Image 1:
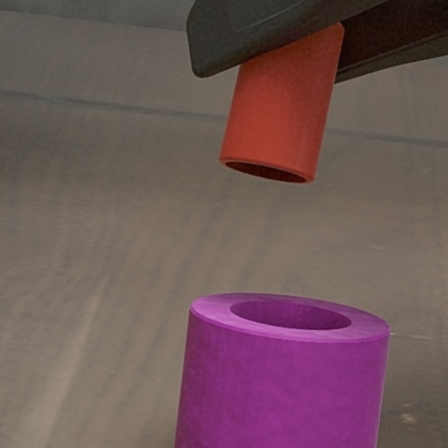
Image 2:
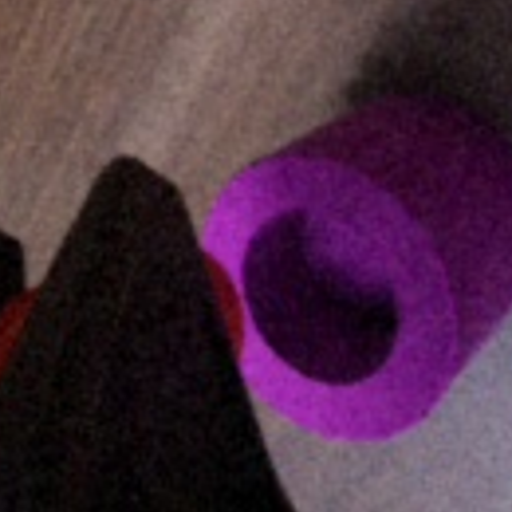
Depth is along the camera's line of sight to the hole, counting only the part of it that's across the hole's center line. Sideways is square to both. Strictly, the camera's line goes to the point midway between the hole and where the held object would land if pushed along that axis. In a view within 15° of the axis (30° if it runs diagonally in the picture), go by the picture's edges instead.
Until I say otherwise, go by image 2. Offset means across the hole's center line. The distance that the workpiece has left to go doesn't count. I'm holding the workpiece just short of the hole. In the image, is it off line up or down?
up

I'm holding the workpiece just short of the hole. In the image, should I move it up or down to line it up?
down

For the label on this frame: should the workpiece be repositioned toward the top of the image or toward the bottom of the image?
Bottom

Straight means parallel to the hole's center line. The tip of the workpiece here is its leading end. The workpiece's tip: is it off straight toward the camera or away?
Away, by 18°.

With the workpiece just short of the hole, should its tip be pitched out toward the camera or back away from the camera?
Out toward the camera

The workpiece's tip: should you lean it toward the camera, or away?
toward
